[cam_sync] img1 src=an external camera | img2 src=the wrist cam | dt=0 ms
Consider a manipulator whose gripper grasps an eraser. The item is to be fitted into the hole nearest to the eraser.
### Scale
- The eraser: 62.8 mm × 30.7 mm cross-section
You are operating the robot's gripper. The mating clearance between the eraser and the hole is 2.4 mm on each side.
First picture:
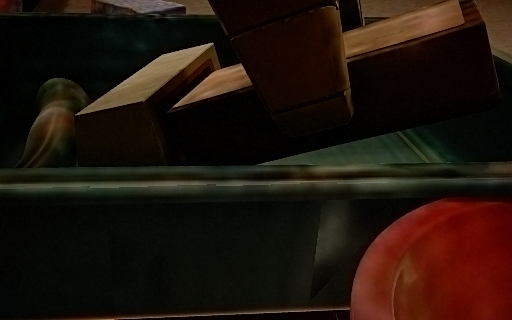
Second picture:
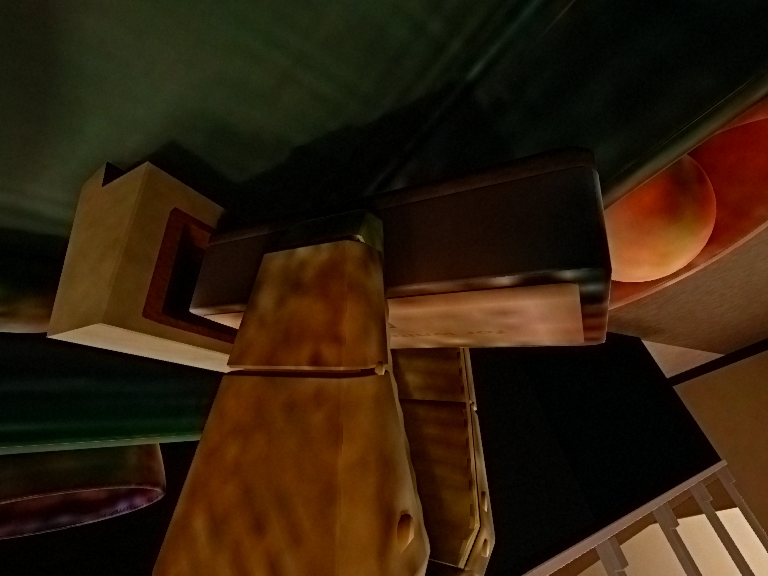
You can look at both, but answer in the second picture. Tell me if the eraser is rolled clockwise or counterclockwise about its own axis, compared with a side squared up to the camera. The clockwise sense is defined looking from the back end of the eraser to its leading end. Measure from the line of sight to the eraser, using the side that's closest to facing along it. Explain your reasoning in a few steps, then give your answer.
Across its leading end, its midline runs from [253, 335] to [267, 266]
Square to the camera, that would run from [264, 335] to [256, 263]
So it's rolled about 24° clockwise
So: clockwise
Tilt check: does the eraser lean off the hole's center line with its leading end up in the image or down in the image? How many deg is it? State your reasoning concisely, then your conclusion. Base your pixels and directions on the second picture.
Leading end at [260, 299]
50 mm back along its center line: [364, 288]
If it were straight, that would be at [362, 276]
The difference has a component of 12.3 px down in the image
At about 2.83 px/mm, that's 12.3 / 2.83 = 4.3 mm
Its back end leans asin(4.3 / 50) = 5° that way, so its leading end points up in the image
So: 5° up
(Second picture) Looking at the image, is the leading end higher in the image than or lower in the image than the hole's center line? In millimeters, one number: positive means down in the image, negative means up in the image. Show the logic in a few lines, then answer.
Leading end at [260, 299], hole at [250, 297]
Gap along the axis ≈ 2.4 mm
Pushed straight in, it lands at [256, 300]
Its miss has a component of 4.7 px down in the image
Scale that way ≈ 2.42 px/mm
Offset = 4.7 / 2.42 = 1.9 mm
So: 1.9
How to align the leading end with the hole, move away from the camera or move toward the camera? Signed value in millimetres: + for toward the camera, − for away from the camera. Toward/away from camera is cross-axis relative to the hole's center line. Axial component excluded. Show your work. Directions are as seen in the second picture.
The second picture: leading end at [260, 299], hole at [250, 297]
The first picture: leading end at [202, 121], hole at [199, 120]
Let g be the gap along the axis, d the offset away from the second picture's camera, and s the offset downward in the second picture
s ≈ 2.0 mm
In the second picture it looks 3.5 mm out along the axis: 0.69 g + 0.73 d - 0.01 s = 3.5
In the first picture it looks 1.0 mm out along the axis: 0.93 g - 0.26 d - 0.27 s = 1.0
Solving: g = 2.4 mm, d = 2.6 mm
So: 2.6
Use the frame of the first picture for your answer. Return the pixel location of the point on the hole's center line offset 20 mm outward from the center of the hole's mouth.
[240, 112]
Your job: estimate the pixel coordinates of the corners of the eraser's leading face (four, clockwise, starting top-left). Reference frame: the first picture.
[163, 113], [211, 72], [232, 127], [191, 179]
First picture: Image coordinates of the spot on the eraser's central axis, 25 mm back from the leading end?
[252, 107]
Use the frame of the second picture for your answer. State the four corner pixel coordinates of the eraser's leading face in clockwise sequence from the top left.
[208, 233], [311, 291], [301, 351], [185, 311]
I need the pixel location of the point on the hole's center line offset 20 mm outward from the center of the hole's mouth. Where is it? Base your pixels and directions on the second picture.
[287, 288]
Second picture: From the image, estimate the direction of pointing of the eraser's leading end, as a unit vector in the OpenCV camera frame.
[-0.89, 0.09, 0.45]
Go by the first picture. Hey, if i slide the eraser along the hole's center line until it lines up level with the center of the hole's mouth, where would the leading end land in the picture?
[197, 122]
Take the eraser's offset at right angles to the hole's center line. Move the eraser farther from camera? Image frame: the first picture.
Yes
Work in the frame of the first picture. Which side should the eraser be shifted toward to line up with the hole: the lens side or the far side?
the far side
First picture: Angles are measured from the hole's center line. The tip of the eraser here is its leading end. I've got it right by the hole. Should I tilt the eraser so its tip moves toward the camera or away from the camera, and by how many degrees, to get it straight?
Tip toward the camera, 3°
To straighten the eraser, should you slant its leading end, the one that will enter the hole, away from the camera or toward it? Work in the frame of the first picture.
toward
